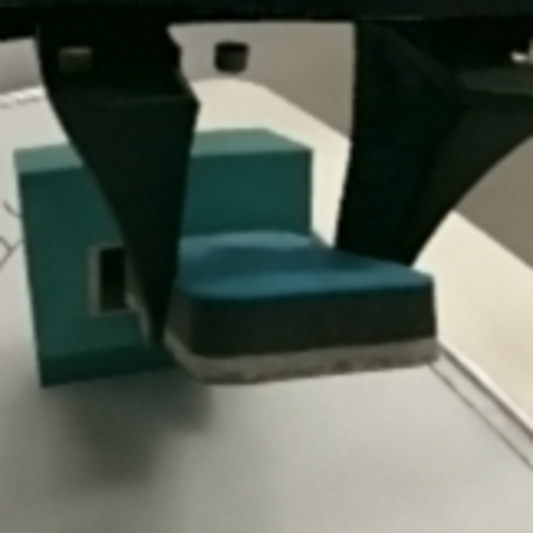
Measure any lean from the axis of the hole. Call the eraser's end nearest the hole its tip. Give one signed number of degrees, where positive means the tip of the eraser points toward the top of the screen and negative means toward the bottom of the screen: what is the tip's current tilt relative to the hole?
-9

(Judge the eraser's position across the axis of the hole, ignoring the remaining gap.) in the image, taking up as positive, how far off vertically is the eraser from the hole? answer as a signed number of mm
+2.2 mm

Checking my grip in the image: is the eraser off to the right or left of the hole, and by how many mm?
Right, 4.8 mm

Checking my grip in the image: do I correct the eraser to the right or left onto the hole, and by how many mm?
Left, 4.8 mm

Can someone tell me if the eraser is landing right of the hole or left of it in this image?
It's landing right of it.
